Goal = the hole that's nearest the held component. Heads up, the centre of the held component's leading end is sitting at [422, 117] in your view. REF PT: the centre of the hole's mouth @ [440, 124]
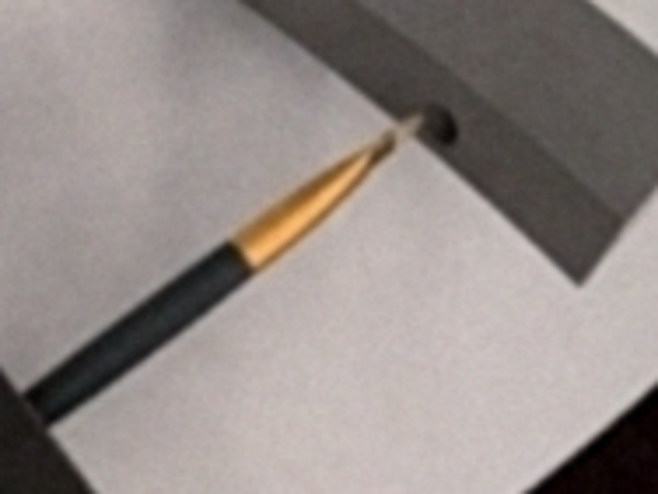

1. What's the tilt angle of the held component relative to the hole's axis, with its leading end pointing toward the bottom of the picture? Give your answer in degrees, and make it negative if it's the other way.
4
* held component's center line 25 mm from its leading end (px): [319, 197]
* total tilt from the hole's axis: 4 degrees
